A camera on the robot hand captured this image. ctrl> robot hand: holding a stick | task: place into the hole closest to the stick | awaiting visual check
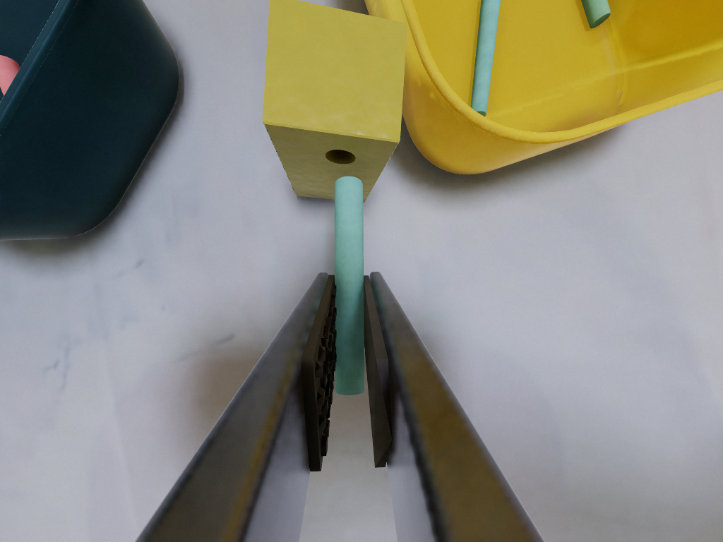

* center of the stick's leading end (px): (348, 183)
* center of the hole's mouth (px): (340, 157)
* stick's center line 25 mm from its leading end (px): (349, 246)
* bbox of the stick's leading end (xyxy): [334, 175, 363, 191]
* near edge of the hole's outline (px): (340, 149)
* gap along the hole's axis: 0.90 cm
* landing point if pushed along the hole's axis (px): (350, 160)
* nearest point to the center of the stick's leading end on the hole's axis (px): (339, 181)

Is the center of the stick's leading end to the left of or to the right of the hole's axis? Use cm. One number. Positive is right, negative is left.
0.37

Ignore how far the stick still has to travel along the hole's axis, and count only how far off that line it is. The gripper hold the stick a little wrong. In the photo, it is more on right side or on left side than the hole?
Right side

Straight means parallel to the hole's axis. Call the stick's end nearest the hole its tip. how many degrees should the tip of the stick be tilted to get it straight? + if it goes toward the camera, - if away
+13°

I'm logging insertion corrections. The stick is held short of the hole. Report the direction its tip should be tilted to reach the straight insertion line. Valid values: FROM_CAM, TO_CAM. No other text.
TO_CAM

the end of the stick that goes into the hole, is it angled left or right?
left

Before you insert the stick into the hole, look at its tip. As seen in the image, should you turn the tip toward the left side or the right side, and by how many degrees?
The right side, 3 degrees
